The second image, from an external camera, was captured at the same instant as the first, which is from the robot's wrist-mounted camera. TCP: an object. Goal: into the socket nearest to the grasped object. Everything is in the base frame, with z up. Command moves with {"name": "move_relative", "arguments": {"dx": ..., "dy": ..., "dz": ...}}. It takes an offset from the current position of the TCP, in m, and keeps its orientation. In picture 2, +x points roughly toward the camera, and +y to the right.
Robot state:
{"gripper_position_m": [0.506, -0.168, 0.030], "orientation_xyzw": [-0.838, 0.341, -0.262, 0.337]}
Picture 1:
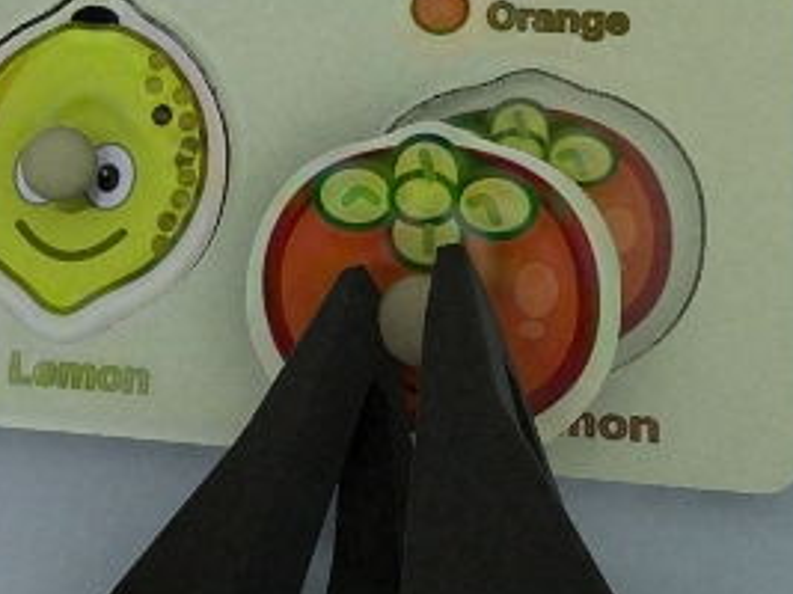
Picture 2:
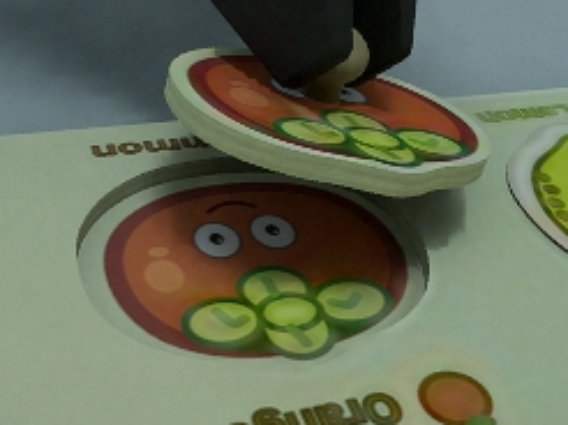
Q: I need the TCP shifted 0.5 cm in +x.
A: {"name": "move_relative", "arguments": {"dx": 0.005, "dy": 0.000, "dz": 0.000}}
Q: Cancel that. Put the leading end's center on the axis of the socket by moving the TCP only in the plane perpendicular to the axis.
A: {"name": "move_relative", "arguments": {"dx": 0.015, "dy": -0.009, "dz": 0.000}}
